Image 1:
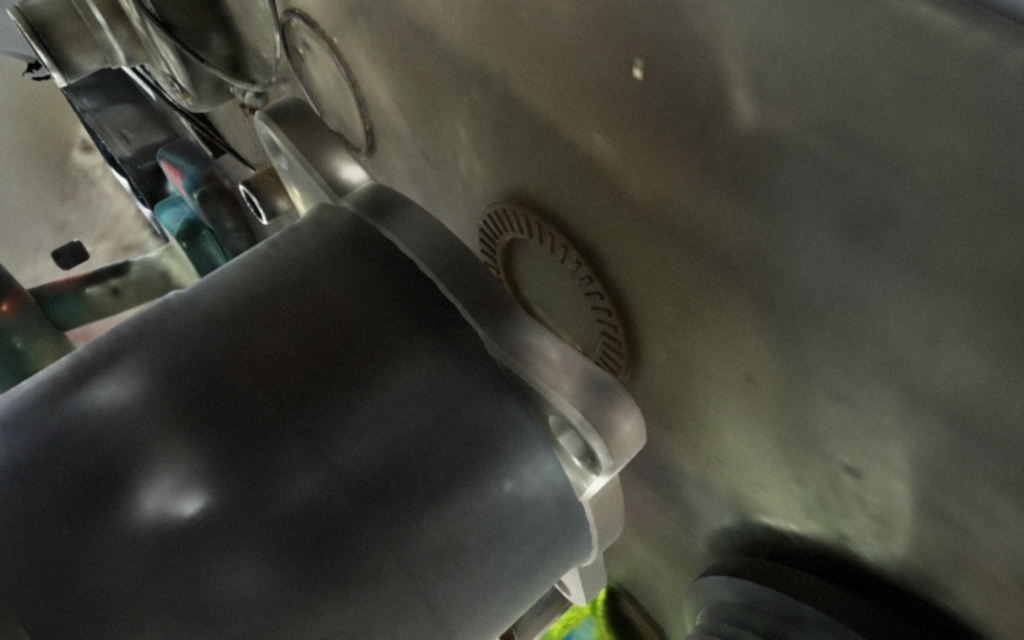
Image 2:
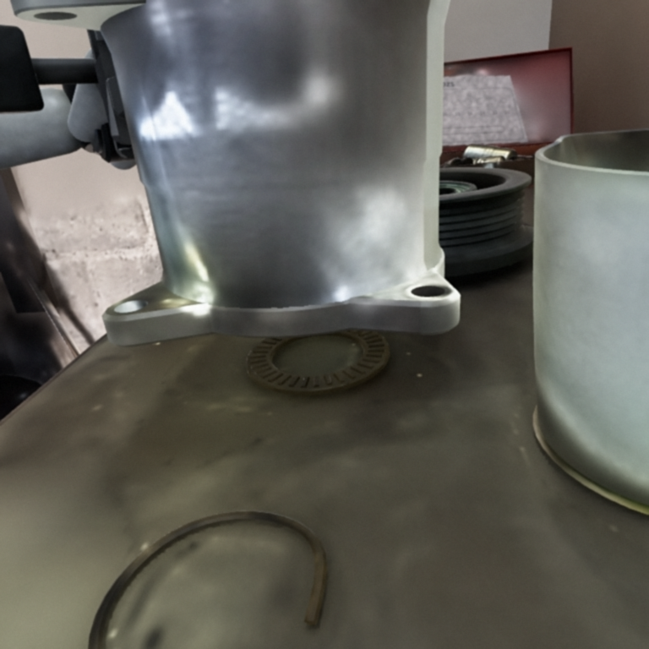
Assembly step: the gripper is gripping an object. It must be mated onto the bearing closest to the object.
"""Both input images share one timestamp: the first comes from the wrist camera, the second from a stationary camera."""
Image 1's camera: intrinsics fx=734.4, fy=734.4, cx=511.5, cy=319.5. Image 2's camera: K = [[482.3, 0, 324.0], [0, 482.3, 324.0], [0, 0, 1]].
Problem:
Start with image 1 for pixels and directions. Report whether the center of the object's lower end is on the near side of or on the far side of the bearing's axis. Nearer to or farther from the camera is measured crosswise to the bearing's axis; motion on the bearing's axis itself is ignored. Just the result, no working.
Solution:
Near side

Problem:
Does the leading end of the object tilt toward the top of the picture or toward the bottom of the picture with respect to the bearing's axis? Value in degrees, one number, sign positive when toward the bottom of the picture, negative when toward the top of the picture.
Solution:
-1.1

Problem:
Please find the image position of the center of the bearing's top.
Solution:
(544, 301)

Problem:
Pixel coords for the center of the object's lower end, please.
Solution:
(463, 361)

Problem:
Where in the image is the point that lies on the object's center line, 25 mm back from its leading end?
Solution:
(390, 416)

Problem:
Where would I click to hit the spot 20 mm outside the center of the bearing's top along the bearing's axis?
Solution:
(493, 339)

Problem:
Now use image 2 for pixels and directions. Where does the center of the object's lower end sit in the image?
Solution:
(304, 282)

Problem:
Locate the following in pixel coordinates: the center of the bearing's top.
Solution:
(317, 349)

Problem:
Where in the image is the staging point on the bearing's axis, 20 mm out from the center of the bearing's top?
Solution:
(312, 309)

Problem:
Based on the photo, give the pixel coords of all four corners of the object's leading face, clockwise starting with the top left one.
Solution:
(97, 349), (219, 250), (435, 240), (465, 344)

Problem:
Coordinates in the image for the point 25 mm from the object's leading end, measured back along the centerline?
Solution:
(298, 226)

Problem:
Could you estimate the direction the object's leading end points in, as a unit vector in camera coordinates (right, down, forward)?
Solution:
[0.08, 0.91, 0.40]

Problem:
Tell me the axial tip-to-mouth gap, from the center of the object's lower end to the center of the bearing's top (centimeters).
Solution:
3.22 cm

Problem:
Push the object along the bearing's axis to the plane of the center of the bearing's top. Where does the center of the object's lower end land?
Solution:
(312, 348)

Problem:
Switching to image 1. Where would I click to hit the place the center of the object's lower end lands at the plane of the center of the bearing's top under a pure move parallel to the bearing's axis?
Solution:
(548, 299)

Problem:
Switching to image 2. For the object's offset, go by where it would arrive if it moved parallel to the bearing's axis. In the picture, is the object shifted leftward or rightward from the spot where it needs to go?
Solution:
It's shifted leftward.

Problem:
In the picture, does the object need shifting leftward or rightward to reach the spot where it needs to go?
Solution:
It needs shifting rightward.
